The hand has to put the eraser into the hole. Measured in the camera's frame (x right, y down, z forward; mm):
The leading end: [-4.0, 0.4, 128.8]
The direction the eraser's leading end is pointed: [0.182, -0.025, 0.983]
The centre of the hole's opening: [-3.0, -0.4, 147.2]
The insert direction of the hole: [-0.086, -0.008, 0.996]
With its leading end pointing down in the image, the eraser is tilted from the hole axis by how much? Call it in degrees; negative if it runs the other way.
-1

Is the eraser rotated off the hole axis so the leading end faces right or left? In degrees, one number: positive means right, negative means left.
15

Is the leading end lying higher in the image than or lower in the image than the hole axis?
lower
